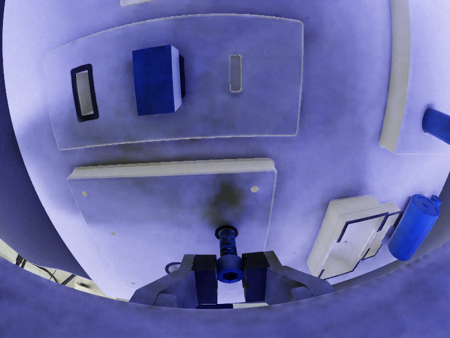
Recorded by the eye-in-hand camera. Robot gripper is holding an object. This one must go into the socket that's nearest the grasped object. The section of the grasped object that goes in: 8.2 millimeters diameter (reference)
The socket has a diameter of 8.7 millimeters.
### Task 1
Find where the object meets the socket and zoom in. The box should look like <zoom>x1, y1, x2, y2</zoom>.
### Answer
<zoom>180, 200, 280, 300</zoom>
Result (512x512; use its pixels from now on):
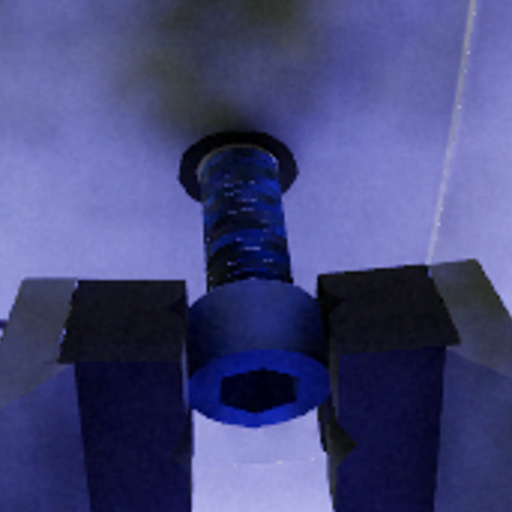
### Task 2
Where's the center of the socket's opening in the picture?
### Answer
(237, 171)
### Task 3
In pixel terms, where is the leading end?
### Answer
(238, 171)
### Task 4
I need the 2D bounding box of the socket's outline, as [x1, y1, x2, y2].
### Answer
[197, 143, 278, 198]
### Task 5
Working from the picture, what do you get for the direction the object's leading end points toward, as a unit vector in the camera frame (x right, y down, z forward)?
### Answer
[-0.05, -0.43, 0.90]
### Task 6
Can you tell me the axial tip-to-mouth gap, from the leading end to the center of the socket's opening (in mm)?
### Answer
2
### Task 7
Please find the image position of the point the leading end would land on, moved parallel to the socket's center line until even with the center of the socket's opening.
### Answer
(237, 160)
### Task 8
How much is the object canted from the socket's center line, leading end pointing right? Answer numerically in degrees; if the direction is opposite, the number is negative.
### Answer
0.7
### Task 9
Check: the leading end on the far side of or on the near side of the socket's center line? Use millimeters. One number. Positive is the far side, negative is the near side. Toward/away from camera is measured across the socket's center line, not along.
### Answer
-2
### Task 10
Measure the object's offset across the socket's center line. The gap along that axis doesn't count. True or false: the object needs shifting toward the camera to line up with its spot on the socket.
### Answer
False
